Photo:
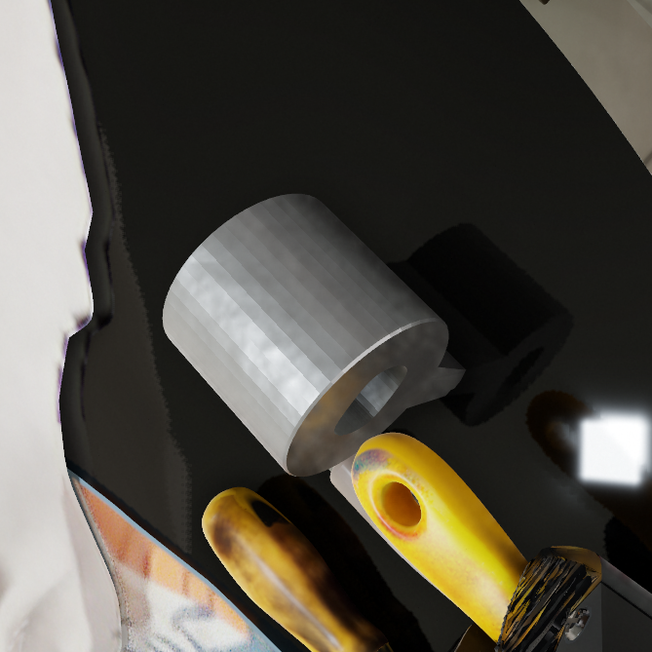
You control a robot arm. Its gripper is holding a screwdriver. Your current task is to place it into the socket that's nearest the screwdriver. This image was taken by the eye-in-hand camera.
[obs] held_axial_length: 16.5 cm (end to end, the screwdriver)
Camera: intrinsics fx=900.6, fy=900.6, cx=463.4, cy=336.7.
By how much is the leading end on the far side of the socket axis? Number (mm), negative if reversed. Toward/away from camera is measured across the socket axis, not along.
-3.0
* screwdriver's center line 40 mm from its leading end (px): (494, 585)
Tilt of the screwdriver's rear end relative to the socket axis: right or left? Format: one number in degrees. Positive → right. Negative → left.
0
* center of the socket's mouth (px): (371, 400)
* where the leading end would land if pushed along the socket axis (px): (343, 420)
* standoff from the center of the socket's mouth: 6.8 mm
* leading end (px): (364, 442)
